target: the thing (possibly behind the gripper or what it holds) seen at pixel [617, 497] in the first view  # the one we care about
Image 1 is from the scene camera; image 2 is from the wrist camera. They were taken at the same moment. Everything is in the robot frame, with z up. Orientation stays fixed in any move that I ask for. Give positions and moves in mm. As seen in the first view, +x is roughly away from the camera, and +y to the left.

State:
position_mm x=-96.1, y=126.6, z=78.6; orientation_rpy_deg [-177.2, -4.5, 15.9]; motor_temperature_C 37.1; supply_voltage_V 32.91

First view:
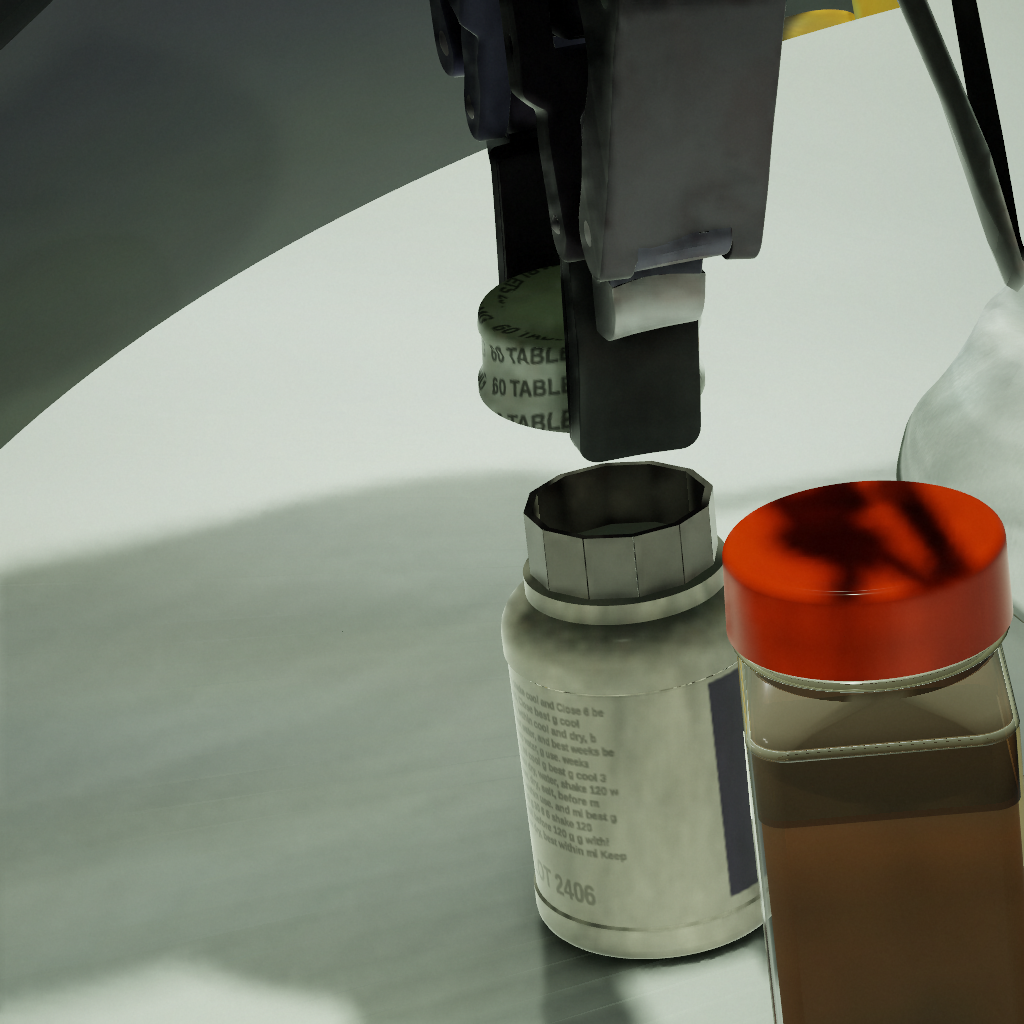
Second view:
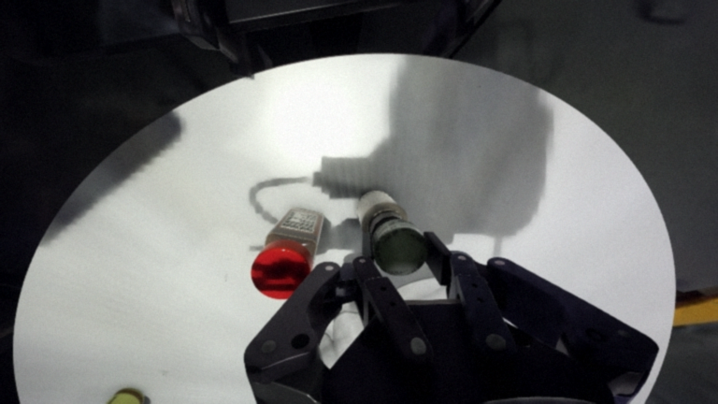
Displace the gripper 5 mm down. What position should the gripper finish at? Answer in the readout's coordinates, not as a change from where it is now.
x=-96.1, y=126.6, z=73.6
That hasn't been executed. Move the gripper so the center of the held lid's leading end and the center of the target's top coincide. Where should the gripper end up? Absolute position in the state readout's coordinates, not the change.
x=-95.2, y=124.4, z=56.1
